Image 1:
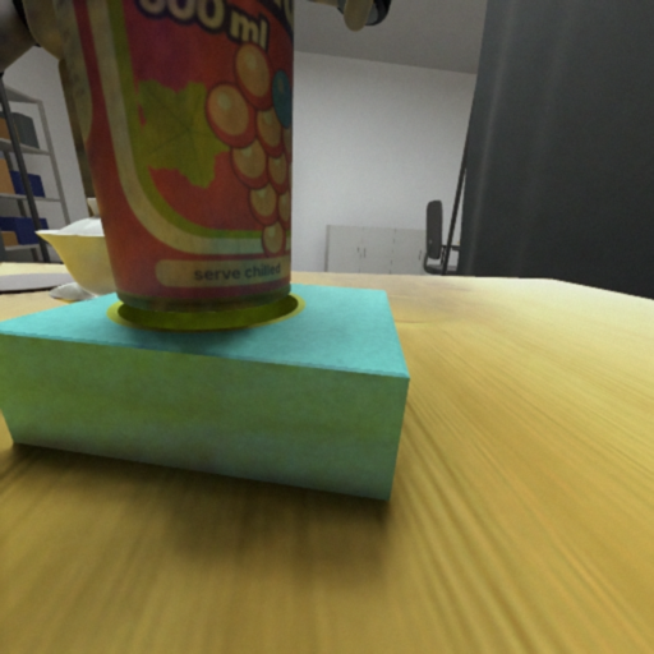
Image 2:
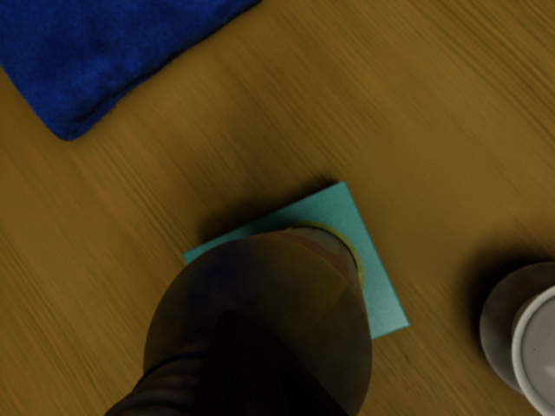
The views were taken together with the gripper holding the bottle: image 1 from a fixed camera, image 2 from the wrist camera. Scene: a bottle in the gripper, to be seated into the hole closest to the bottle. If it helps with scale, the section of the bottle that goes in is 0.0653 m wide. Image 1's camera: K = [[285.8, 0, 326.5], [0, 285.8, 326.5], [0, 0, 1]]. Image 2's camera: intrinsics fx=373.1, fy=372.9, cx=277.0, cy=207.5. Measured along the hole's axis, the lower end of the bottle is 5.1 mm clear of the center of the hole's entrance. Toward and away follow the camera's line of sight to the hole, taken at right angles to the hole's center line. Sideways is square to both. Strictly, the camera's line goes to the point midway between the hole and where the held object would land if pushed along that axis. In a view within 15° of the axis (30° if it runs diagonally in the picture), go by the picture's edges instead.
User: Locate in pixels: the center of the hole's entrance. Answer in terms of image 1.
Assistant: [216, 301]
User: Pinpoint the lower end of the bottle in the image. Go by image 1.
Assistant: [212, 290]
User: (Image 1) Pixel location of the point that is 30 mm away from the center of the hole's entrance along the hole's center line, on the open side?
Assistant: [210, 227]
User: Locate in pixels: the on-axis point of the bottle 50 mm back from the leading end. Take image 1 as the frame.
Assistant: [199, 152]
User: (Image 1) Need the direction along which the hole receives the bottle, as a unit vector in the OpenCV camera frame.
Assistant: [-0.05, 0.94, 0.33]
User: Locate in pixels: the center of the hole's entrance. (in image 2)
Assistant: [305, 277]
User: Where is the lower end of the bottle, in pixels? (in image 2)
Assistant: [306, 277]
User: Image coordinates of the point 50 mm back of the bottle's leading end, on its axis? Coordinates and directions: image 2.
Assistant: [296, 292]
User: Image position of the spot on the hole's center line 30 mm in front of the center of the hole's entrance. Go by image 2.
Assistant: [300, 286]
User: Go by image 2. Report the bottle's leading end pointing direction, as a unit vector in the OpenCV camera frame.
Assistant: [0.18, 0.03, 0.98]
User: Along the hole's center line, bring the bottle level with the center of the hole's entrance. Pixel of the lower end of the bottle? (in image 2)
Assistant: [306, 276]
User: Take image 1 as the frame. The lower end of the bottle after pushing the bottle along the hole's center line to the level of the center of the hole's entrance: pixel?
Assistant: [213, 301]
